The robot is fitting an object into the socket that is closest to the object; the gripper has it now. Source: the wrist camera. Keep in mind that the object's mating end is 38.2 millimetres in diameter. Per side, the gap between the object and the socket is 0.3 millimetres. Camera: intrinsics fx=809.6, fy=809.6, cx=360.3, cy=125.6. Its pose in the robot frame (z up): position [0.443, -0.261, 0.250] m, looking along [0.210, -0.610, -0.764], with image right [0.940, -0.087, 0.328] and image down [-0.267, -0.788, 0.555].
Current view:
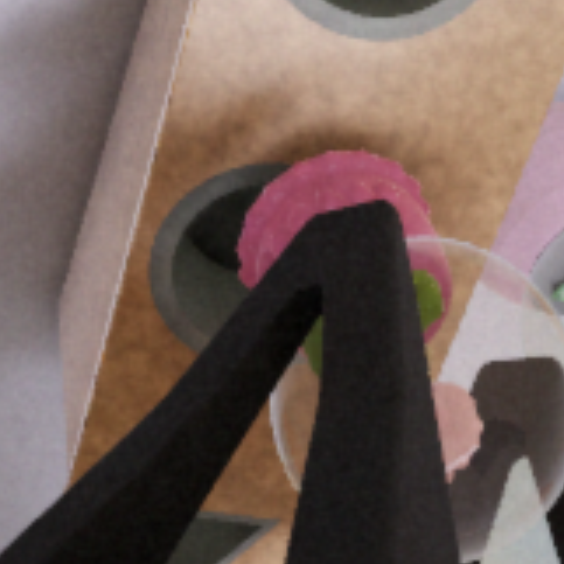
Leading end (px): [332, 233]
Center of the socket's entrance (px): [270, 271]
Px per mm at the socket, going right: 5.0
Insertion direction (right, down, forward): [-0.15, -0.35, 0.92]
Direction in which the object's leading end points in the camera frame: [-0.34, -0.43, 0.84]
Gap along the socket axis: 7.1 mm
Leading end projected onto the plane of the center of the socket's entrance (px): [328, 216]

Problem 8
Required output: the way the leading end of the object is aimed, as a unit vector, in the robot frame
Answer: [-0.03, -0.14, -0.99]

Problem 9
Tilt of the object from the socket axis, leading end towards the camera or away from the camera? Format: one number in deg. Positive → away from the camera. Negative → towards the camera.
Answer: -7

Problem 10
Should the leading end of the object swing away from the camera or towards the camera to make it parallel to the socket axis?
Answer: Away

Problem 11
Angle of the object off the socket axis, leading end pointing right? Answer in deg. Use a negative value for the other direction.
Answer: -10

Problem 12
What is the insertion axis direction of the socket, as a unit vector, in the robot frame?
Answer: [0.14, -0.28, -0.95]

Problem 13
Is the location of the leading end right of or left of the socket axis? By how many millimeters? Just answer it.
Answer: Right, 13.2 mm

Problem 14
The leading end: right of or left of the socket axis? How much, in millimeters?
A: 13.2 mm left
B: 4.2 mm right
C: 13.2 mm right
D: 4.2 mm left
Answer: C

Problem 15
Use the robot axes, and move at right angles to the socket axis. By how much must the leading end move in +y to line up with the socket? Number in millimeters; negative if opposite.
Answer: -9.2

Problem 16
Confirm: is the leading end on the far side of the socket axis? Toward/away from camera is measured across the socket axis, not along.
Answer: No
